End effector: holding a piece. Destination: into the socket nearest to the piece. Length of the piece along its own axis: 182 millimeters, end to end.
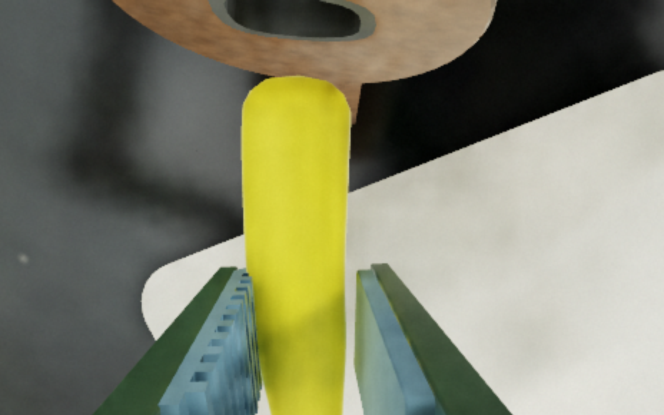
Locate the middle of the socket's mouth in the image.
[293, 18]
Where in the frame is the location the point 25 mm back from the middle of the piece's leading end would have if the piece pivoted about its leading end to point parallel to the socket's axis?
[279, 225]
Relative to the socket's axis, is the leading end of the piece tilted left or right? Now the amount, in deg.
9 deg left
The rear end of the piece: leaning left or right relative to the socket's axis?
right
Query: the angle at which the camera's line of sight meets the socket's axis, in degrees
68
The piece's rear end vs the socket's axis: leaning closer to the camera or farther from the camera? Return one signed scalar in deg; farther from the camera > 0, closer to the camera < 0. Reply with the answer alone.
-2
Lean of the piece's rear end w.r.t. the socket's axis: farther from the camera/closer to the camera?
closer
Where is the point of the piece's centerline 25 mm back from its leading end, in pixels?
[298, 225]
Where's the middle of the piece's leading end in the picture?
[290, 76]
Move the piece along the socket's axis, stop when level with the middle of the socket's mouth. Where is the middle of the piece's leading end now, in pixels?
[294, 19]
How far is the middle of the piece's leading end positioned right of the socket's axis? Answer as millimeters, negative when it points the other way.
+0.1
